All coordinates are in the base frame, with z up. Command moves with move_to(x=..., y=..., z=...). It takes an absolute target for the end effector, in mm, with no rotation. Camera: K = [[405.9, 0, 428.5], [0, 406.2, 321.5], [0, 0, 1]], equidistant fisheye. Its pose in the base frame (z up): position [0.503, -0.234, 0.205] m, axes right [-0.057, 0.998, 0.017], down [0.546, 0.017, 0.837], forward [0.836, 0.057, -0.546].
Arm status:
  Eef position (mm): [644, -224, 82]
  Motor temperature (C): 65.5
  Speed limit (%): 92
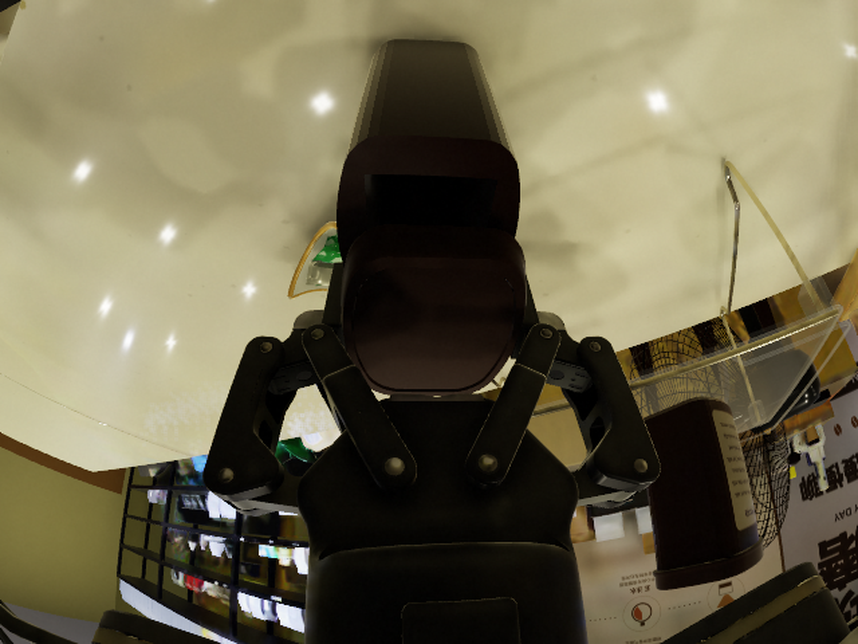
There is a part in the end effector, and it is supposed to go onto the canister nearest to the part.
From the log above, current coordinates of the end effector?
[644, -224, 82]
